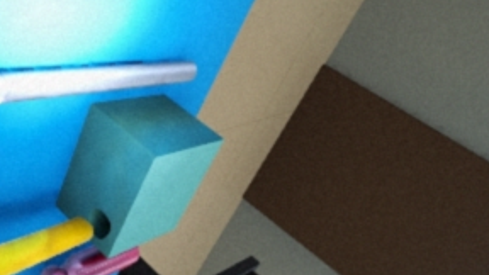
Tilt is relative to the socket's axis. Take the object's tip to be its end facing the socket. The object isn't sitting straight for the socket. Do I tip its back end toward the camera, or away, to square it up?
Away

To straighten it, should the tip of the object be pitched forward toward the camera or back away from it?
The tip should be pitched forward toward the camera.

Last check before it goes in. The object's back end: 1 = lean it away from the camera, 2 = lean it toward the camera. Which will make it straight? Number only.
1
